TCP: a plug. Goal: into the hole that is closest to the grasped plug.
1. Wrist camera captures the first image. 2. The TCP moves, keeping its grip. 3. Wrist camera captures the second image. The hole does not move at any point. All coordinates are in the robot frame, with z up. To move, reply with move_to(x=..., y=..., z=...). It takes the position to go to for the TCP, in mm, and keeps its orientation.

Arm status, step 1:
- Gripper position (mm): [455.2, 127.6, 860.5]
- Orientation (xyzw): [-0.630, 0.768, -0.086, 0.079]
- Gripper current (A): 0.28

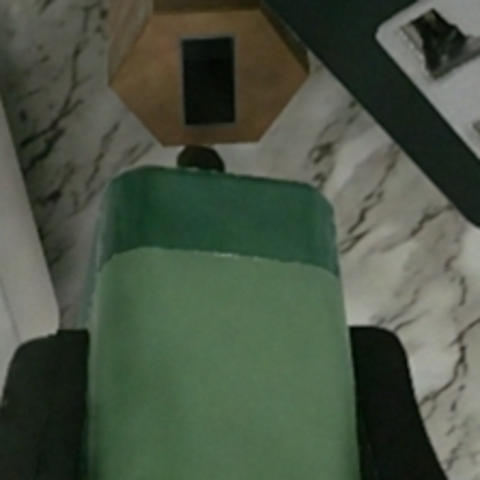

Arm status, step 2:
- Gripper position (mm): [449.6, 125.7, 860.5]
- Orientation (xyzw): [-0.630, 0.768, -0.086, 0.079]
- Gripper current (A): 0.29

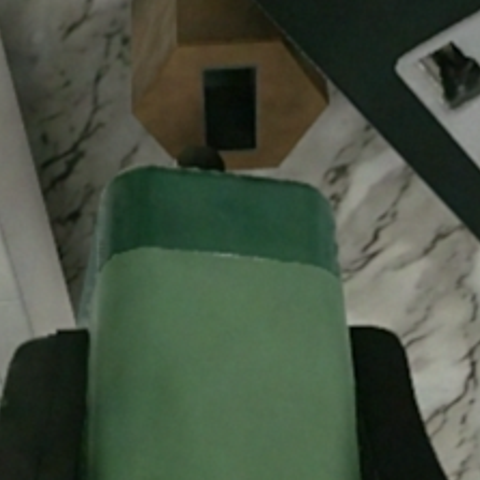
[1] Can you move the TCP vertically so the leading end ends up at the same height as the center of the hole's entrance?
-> move_to(x=449.6, y=125.7, z=847.5)
